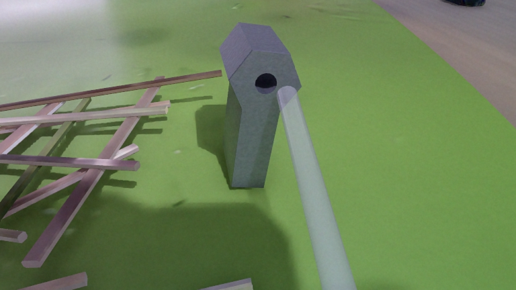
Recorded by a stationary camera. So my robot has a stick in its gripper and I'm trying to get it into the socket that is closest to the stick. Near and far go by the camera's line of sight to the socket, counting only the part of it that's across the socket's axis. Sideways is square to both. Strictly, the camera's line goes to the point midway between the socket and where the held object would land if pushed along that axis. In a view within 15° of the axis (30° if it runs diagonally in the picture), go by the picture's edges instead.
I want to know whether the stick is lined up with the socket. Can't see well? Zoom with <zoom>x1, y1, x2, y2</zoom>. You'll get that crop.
<zoom>220, 60, 330, 170</zoom>
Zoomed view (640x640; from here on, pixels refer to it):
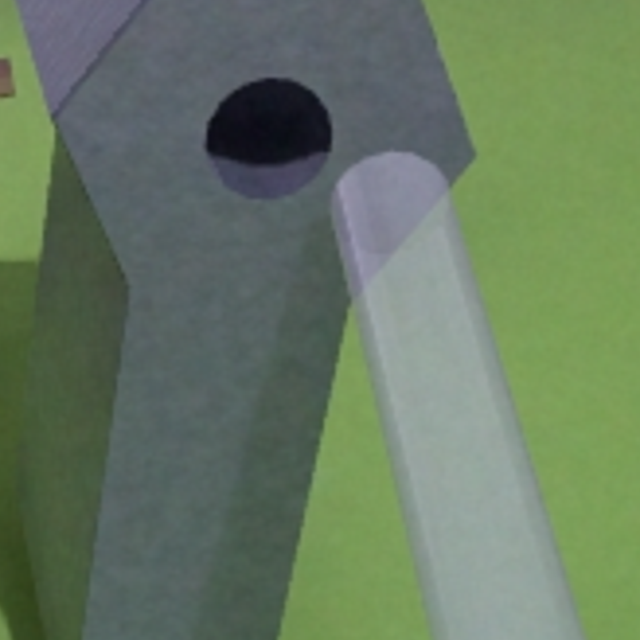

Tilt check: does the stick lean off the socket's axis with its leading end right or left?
right

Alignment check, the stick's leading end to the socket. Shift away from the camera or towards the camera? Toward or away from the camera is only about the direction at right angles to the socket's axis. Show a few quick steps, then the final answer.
Leading end at [389, 203], socket at [269, 139]
Gap along the axis ≈ 4.1 mm
Pushed straight in, it lands at [375, 177]
Its miss has a component of 83.9 px away from the camera
Scale that way ≈ 14.75 px/mm
Offset = 83.9 / 14.75 = 5.7 mm
Answer: towards

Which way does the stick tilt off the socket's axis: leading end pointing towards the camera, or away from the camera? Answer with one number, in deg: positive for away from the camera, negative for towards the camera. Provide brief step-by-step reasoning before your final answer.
Leading end at [389, 203]
30 mm back along its center line: [475, 520]
If it were straight, that would be at [520, 434]
The difference has a component of 61.1 px away from the camera
At about 16.32 px/mm, that's 61.1 / 16.32 = 3.7 mm
Its rear end leans asin(3.7 / 30) = 7° that way, so its leading end points towards the camera
Answer: -7

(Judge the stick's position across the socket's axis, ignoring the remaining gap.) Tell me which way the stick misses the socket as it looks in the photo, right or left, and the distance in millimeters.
Right, 4.7 millimeters
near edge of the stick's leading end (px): [365, 158]
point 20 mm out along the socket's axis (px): [335, 275]
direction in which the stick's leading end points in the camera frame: [-0.10, -0.64, 0.77]
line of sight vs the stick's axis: 34°
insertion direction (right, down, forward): [-0.17, -0.49, 0.86]
